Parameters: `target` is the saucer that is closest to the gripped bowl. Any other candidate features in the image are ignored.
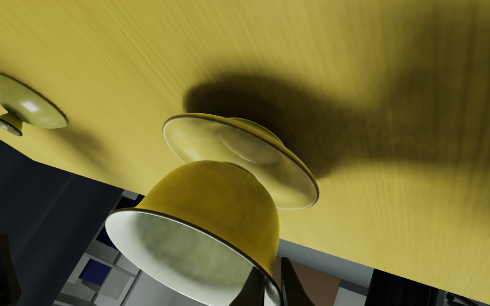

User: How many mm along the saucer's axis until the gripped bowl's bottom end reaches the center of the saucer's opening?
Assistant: 5.6 mm
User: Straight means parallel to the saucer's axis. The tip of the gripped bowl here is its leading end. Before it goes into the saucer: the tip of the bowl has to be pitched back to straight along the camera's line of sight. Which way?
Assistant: Toward the lens
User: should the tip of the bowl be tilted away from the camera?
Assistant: no
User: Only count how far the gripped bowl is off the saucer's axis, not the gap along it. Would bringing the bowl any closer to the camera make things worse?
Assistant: No
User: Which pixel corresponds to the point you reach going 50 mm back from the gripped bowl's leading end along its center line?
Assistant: [196, 258]
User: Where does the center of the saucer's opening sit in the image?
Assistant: [237, 169]
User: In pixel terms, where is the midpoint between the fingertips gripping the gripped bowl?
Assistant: [273, 266]
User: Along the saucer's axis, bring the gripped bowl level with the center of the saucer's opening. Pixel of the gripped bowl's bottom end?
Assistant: [238, 172]
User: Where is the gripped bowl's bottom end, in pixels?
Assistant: [233, 181]
